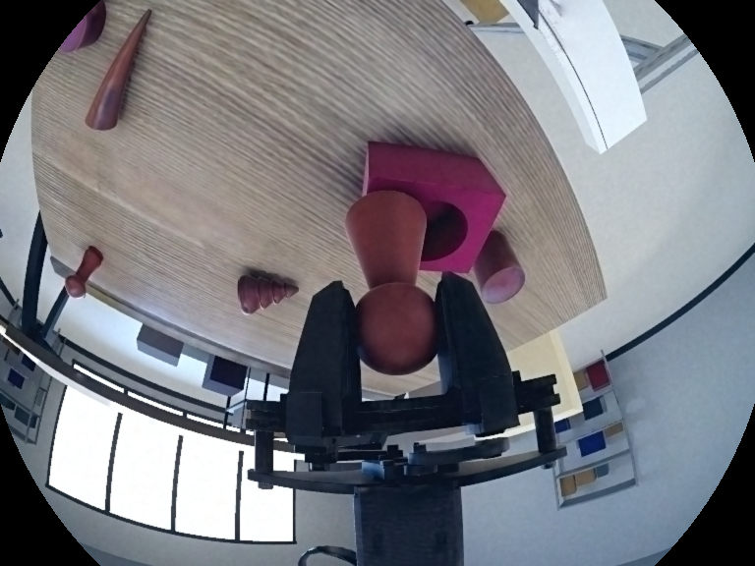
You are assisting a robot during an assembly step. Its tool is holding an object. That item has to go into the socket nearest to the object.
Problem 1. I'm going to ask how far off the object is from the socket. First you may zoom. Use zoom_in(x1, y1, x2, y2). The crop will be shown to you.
zoom_in(200, 100, 530, 430)
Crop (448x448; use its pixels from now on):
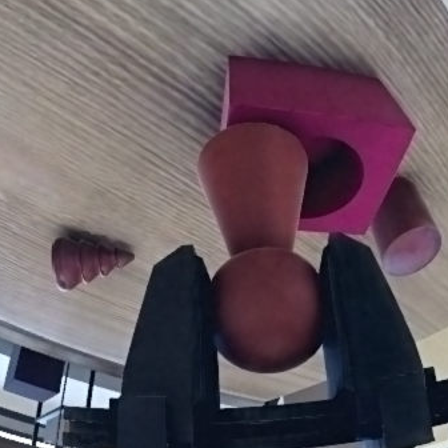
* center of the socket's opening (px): x=312, y=181
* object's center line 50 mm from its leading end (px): x=263, y=288
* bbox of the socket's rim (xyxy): [259, 136, 364, 218]
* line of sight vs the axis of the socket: 42°
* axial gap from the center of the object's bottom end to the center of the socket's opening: 2.5 mm
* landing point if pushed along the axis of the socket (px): x=252, y=163
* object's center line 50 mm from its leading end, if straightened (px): x=262, y=287
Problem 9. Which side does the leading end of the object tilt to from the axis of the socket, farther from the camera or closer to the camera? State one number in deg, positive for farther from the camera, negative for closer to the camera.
-1
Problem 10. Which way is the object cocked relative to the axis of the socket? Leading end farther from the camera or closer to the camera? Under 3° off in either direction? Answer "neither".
neither
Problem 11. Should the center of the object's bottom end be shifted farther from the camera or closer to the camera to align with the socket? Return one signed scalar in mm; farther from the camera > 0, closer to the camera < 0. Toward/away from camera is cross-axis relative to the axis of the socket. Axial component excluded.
13.4
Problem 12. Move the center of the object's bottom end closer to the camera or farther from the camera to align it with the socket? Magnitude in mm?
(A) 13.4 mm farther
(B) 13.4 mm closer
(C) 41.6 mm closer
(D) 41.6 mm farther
A
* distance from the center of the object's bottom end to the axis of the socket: 24.6 mm
